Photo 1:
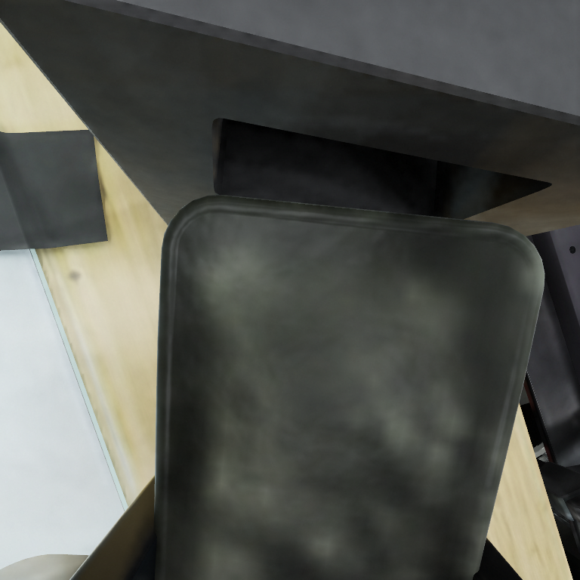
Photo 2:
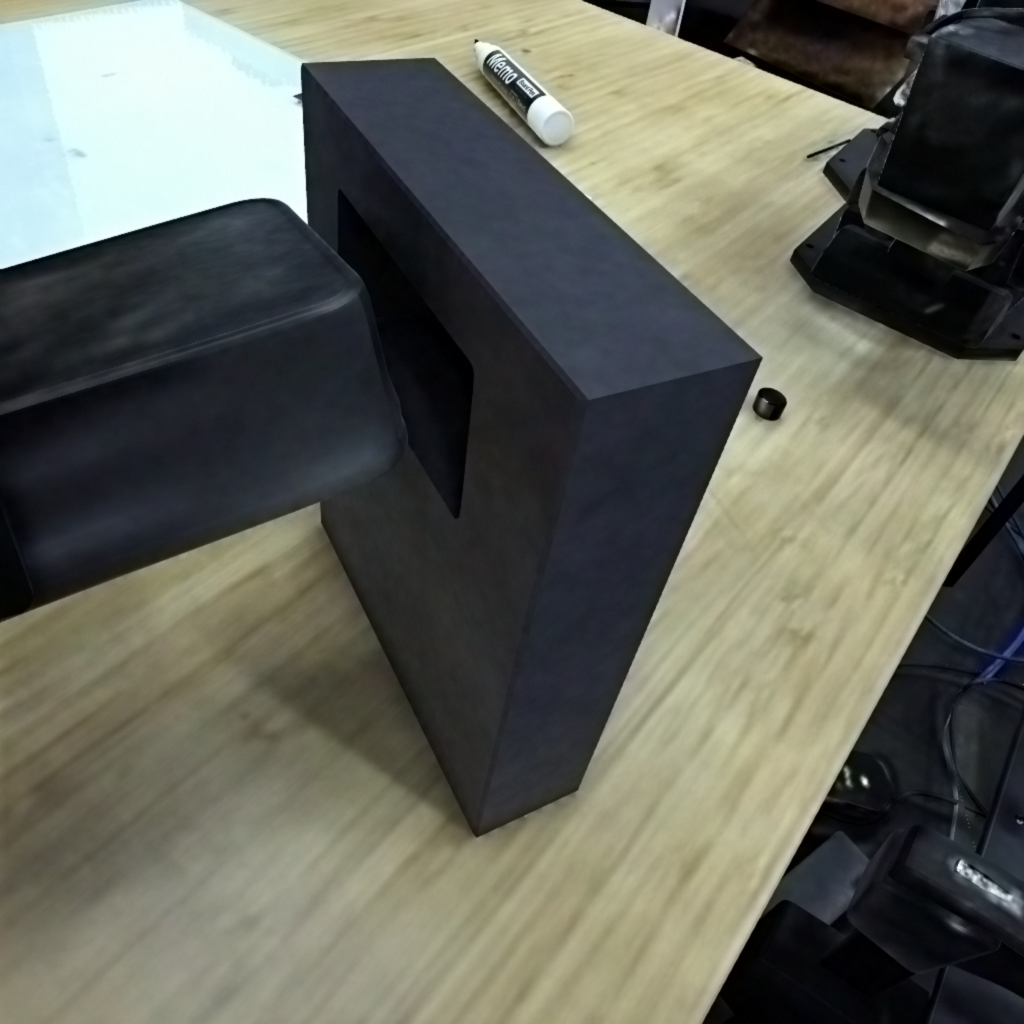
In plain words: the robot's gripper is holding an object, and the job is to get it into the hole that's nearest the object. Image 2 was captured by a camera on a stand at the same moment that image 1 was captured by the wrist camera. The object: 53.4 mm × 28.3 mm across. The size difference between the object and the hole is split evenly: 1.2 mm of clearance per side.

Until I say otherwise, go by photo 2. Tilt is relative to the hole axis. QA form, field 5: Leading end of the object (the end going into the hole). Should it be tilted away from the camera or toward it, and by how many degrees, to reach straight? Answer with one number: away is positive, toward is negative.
5°

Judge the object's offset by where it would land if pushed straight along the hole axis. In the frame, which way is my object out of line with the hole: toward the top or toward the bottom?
top

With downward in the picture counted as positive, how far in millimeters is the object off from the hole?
-6.4 mm

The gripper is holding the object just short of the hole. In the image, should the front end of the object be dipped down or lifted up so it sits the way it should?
down

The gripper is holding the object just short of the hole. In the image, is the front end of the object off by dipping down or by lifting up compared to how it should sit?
up

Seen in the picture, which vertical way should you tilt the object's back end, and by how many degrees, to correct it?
Up, 8°
